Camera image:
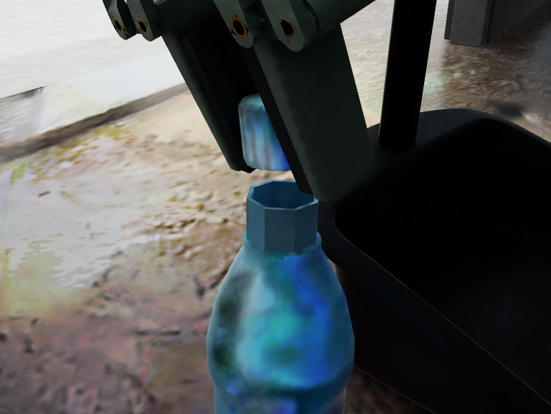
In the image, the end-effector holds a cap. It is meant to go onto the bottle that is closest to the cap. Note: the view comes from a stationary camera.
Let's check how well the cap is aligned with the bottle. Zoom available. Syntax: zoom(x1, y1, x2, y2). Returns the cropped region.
zoom(210, 90, 380, 260)
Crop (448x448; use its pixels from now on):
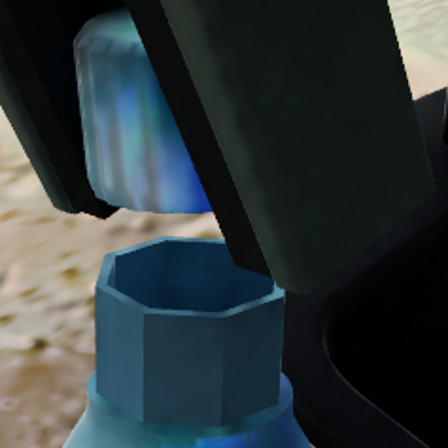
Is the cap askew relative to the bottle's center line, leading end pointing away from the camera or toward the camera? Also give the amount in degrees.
5 degrees toward
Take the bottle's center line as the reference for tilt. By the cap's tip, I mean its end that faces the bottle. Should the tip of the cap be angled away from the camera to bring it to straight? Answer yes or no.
yes
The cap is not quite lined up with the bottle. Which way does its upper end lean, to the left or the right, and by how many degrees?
To the left, 7°
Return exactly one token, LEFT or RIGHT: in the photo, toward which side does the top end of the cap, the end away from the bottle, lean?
LEFT
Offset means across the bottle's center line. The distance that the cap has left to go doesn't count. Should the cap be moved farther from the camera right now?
Yes
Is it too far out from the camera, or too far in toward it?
Too far in toward the camera, 10 mm.
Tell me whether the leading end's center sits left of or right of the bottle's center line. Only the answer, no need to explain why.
right
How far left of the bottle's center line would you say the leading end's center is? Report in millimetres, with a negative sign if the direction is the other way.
-3
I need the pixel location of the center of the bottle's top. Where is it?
[192, 274]
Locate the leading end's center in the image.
[218, 173]
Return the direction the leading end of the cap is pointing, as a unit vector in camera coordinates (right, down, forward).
[0.11, 0.93, 0.36]
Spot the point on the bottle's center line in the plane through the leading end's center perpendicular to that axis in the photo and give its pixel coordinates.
[195, 144]
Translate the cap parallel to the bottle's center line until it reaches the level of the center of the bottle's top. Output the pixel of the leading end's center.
[214, 308]
